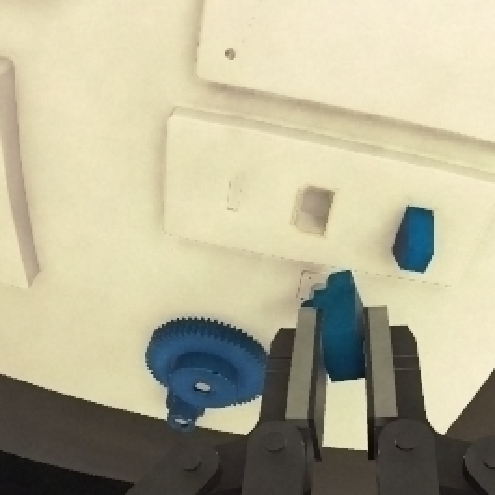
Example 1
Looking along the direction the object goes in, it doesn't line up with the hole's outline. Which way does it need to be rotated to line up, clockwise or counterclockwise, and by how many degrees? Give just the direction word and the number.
clockwise 28
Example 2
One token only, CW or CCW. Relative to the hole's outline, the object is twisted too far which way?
CCW
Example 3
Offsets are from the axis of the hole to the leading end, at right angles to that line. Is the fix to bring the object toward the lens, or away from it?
Toward the lens, 4.8 mm.
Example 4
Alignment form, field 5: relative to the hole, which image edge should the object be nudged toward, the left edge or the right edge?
Left edge
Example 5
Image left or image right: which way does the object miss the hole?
Image right
